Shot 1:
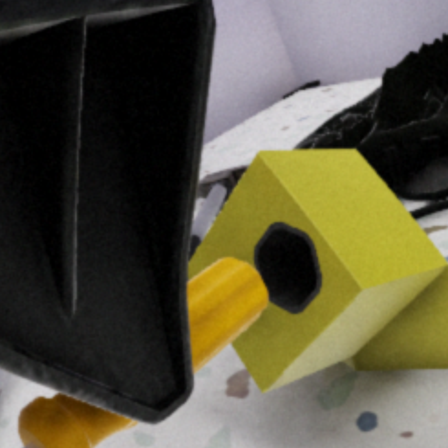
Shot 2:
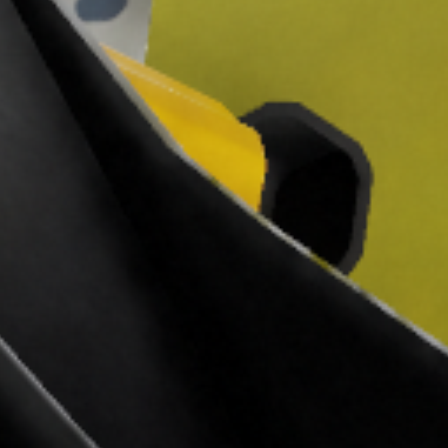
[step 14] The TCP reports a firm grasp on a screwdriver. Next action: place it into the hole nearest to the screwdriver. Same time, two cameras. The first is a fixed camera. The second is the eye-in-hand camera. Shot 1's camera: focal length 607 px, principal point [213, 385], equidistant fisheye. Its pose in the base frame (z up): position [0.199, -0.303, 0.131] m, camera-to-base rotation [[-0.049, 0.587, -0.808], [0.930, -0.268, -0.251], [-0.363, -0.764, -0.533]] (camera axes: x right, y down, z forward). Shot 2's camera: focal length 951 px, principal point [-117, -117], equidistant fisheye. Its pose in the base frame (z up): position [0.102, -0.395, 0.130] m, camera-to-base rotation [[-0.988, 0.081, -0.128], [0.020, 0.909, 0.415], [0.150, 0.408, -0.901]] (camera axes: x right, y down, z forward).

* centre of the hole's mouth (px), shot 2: [271, 206]

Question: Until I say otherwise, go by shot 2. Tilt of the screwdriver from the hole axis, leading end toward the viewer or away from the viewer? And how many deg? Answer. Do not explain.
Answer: 17.7° toward

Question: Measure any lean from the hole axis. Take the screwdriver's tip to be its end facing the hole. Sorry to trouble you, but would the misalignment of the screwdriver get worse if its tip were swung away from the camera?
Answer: No
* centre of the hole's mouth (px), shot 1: [286, 268]
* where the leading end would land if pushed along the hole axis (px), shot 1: [289, 274]
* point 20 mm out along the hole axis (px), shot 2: [214, 192]
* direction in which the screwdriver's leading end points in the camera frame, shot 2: [0.80, 0.43, 0.43]
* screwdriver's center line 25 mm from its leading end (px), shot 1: [179, 336]

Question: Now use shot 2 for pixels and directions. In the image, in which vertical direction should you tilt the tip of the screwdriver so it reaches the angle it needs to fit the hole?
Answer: Up

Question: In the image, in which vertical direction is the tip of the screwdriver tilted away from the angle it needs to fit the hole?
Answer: Down
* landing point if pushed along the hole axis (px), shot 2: [255, 203]
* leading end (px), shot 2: [203, 189]
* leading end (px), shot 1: [243, 285]

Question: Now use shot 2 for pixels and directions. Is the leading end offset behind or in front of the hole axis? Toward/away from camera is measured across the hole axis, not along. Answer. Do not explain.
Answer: behind
